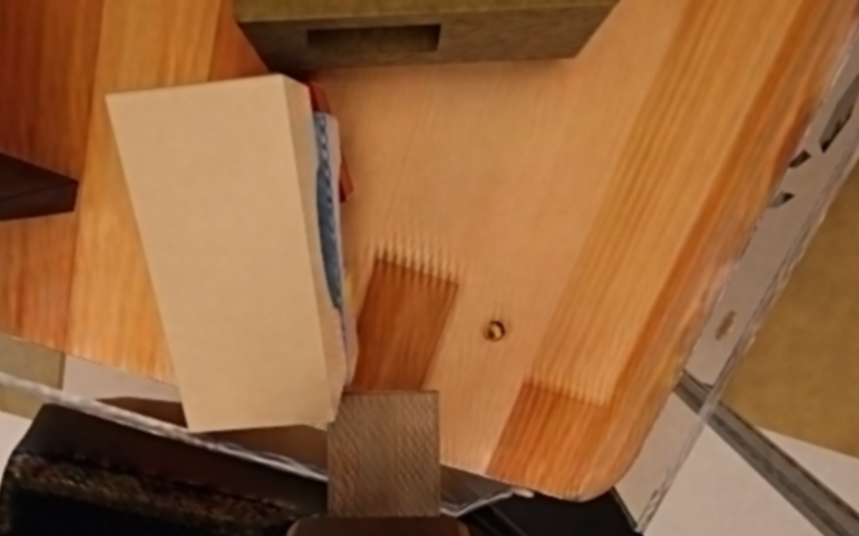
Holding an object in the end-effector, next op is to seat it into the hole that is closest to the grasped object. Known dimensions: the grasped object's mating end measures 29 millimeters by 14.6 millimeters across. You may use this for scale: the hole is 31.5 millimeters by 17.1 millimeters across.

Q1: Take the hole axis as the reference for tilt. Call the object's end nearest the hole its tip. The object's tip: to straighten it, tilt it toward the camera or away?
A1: Toward, by 9°.
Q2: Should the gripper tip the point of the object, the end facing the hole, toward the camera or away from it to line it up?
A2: Toward the camera
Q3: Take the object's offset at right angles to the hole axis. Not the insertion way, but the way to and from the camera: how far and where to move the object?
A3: 6.6 mm closer to the camera
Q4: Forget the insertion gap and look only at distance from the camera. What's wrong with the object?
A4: Too far from the camera.
